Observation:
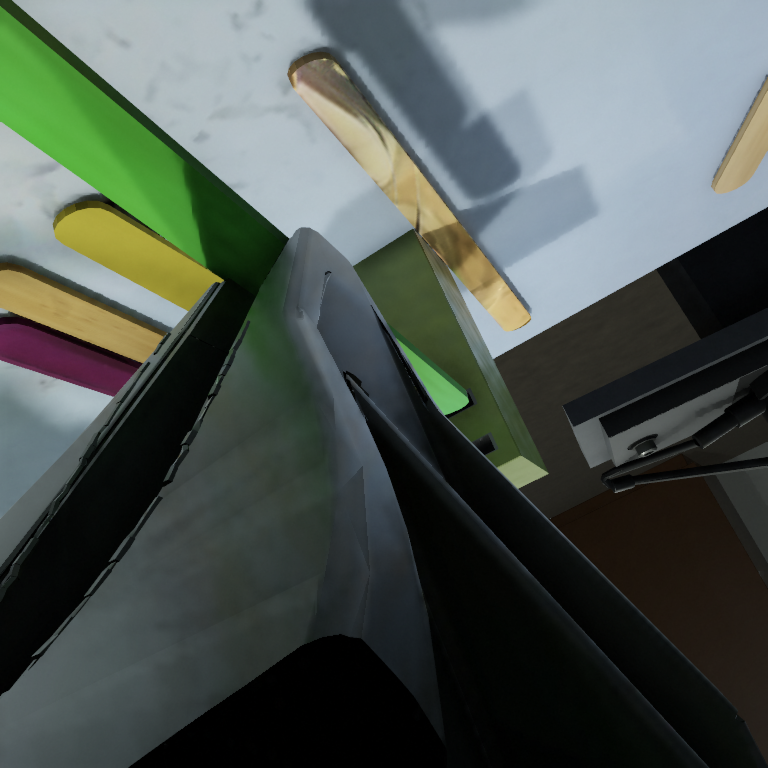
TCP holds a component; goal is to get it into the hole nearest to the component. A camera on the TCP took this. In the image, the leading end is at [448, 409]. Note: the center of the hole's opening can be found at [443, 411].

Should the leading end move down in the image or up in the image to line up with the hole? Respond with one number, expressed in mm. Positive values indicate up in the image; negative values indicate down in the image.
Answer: 0.9
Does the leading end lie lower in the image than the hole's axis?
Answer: Yes
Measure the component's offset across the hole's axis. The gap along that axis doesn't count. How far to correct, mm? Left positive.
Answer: 2.8 mm
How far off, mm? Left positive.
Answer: -2.8 mm
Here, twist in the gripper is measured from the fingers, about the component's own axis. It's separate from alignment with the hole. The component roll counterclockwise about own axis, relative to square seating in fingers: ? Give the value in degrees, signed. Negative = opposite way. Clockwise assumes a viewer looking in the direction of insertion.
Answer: -8
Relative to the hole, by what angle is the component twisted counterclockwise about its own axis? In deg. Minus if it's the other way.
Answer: -10
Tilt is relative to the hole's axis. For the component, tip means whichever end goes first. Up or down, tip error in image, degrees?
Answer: Down 4°
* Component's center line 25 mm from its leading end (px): [397, 369]
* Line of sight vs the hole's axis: 25 degrees
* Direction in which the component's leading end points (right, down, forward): [0.44, 0.32, 0.84]
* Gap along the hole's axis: 4.5 mm
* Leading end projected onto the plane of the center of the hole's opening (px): [455, 414]
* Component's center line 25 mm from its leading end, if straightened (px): [399, 378]
